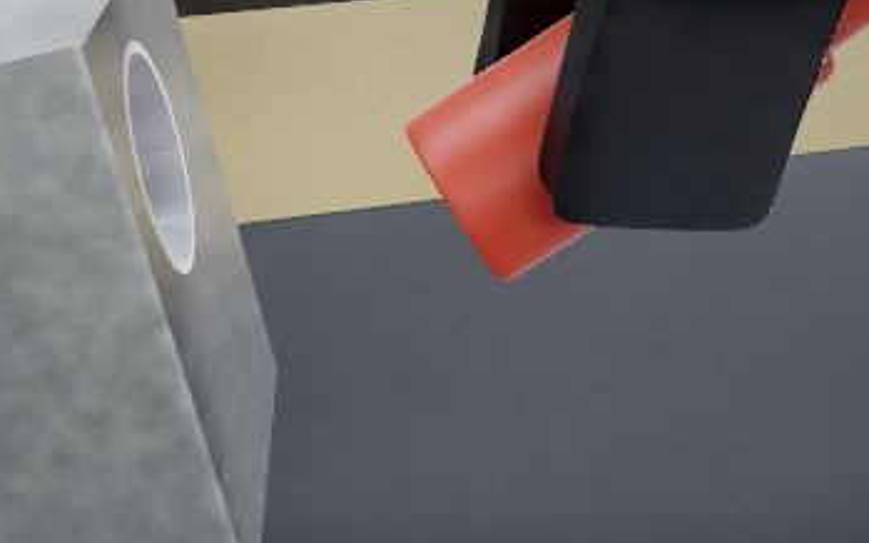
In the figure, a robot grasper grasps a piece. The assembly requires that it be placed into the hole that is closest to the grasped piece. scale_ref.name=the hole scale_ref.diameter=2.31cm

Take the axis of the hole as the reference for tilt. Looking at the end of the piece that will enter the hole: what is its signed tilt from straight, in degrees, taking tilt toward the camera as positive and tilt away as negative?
-2°

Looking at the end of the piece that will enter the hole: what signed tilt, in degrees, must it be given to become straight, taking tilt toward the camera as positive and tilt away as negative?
2°

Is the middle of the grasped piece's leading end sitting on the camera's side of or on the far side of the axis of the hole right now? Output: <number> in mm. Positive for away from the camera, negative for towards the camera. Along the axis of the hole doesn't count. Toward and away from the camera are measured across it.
-7.1

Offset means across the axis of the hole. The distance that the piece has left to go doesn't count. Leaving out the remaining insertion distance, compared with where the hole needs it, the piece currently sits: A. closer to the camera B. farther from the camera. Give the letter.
A

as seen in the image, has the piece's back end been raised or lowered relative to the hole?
it's been raised.
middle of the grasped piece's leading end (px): (453, 204)
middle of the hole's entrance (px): (161, 158)
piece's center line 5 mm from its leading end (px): (495, 177)
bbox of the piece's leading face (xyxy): [402, 124, 503, 283]
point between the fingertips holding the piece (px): (603, 155)
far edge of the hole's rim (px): (181, 157)
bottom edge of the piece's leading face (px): (503, 283)
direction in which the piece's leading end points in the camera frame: [-0.82, 0.52, 0.23]
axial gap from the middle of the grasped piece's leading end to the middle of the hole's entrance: 29.9 mm
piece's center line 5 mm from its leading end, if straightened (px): (502, 194)
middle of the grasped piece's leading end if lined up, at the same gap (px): (432, 97)
